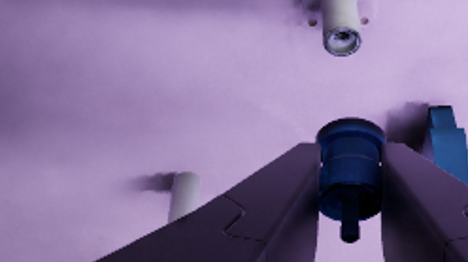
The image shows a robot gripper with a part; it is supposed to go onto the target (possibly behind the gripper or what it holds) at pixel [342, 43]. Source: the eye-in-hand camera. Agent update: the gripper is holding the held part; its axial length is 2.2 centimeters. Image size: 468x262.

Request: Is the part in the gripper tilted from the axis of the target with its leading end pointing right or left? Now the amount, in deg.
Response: Right, 5°
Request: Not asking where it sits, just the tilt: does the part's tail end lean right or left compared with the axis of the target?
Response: Left
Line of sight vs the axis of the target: 41°
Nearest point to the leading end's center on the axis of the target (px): [350, 127]
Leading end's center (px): [351, 138]
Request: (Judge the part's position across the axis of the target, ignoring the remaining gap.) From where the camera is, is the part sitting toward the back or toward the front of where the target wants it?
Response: back
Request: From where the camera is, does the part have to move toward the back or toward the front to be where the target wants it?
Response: front
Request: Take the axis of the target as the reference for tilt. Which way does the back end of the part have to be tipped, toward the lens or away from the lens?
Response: Toward the lens
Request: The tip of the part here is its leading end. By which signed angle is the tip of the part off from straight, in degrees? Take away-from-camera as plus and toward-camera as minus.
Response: -3°
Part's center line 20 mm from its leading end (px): [350, 229]
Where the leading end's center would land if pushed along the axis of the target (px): [343, 54]
